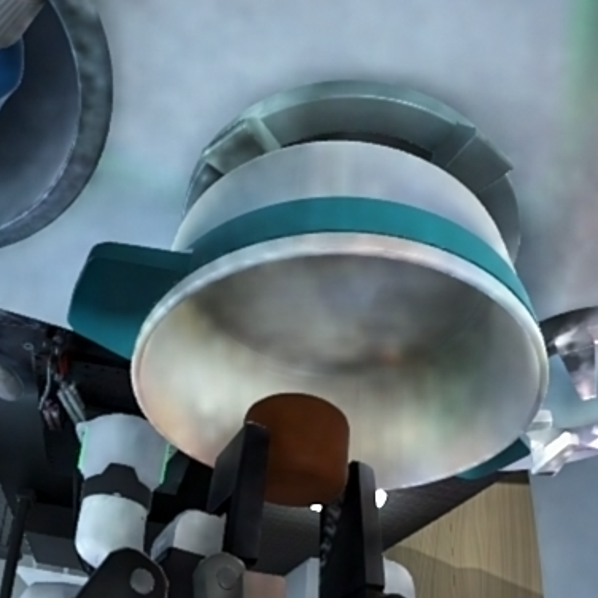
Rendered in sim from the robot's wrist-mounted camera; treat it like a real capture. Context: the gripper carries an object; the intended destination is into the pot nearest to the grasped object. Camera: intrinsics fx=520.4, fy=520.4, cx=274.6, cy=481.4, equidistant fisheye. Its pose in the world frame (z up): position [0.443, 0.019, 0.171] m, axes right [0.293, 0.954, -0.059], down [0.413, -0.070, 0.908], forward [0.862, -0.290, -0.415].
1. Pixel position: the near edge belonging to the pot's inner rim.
(351, 255)
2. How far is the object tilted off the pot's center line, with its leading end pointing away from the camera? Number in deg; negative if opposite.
0
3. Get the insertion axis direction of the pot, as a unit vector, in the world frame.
[0.00, 0.00, -1.00]
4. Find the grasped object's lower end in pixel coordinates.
(297, 417)
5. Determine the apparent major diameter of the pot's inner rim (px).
399 px
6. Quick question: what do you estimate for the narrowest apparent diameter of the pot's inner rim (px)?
233 px
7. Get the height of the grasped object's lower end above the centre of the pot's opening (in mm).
3.2 mm
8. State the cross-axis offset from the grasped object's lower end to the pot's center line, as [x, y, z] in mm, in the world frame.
[3.4, 11.9, 0.0]
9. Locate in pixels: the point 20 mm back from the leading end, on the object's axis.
(290, 478)
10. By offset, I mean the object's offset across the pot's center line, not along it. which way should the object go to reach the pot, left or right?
right
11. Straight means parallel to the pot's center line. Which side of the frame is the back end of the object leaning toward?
Left
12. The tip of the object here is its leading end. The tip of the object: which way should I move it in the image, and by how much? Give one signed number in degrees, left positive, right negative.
3°
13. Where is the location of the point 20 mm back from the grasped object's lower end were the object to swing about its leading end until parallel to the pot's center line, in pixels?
(294, 478)
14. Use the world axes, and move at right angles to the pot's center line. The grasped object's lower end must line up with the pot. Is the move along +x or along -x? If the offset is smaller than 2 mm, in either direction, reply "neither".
+x
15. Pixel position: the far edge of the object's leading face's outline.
(298, 441)
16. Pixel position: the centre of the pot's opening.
(339, 409)
